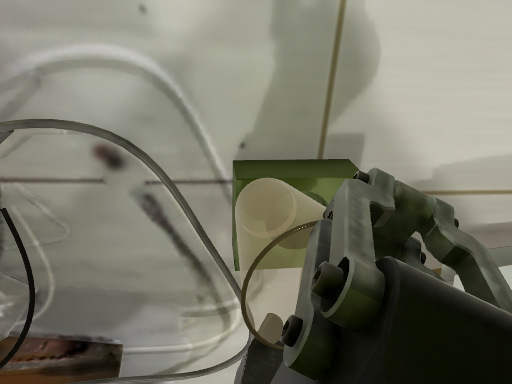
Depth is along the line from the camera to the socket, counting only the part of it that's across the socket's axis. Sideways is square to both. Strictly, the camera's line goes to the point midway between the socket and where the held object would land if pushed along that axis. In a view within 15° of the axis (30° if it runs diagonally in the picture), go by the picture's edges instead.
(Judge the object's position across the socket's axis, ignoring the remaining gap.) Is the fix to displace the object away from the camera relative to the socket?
Yes

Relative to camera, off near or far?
Near

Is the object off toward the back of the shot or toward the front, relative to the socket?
Toward the front

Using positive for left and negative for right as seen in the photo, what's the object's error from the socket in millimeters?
+17.7 mm

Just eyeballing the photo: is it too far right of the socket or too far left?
It's too far left.

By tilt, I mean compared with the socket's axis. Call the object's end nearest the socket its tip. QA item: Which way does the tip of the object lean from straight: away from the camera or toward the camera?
The tip leans 3° away from the camera.

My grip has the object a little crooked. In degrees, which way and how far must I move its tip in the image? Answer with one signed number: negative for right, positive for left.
-7°
